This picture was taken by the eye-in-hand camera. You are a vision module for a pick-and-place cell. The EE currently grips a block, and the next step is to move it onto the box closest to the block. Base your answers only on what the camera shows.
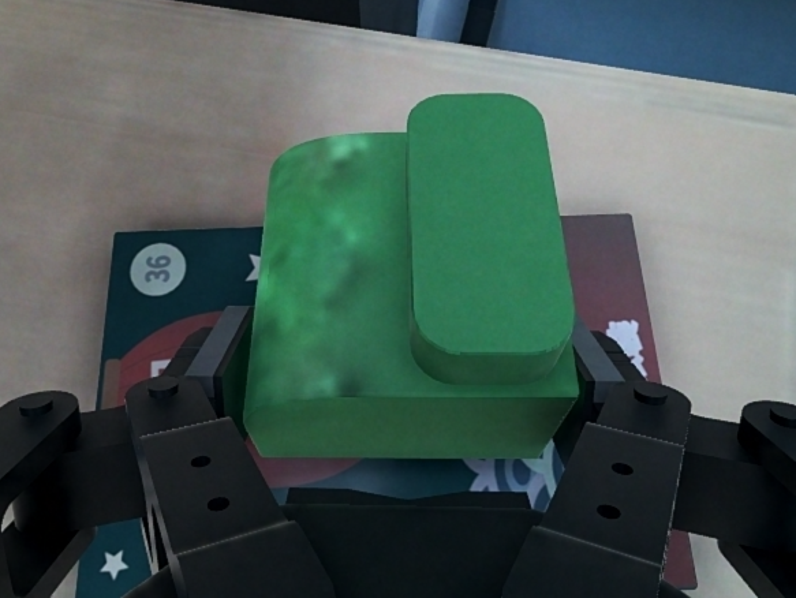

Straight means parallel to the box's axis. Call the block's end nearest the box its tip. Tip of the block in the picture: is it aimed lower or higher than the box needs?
lower

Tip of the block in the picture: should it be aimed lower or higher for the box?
higher

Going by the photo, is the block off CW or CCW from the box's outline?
It's off 2° CW.

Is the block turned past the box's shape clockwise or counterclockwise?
clockwise

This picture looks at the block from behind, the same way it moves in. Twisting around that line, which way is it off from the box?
Clockwise.

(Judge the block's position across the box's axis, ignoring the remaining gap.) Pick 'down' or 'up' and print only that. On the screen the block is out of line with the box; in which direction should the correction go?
down

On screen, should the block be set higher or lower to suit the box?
lower

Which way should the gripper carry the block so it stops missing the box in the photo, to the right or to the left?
It should carry it to the left.

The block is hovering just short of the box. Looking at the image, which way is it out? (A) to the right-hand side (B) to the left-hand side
A
